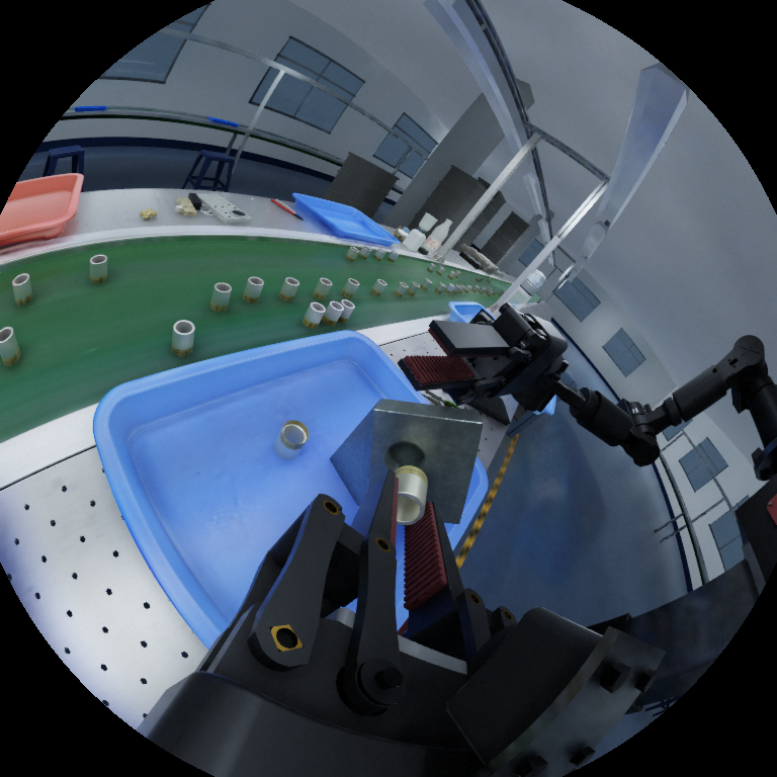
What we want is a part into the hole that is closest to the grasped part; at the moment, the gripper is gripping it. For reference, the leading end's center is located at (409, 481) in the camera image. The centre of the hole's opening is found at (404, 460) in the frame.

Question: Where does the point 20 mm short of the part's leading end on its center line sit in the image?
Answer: (405, 499)

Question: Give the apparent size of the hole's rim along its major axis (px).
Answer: 42

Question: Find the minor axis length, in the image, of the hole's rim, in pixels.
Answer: 36

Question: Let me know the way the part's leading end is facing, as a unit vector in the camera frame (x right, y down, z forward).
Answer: [0.17, -0.24, 0.96]

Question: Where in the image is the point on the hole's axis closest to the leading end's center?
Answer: (401, 471)

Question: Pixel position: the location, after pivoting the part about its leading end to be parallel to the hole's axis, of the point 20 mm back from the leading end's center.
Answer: (405, 499)

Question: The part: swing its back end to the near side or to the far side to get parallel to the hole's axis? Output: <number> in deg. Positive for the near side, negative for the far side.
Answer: 0

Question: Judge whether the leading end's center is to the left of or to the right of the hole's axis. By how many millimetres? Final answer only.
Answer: 5.8 mm right

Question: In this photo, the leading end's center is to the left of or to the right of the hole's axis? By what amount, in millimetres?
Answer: 5.8 mm right

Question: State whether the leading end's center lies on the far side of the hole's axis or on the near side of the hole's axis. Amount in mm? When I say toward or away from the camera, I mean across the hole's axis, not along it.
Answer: 5.7 mm to the far side

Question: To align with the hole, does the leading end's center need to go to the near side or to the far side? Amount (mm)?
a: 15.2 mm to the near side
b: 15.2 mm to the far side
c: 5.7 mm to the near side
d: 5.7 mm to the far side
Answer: c

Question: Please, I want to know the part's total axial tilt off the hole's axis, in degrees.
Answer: 1
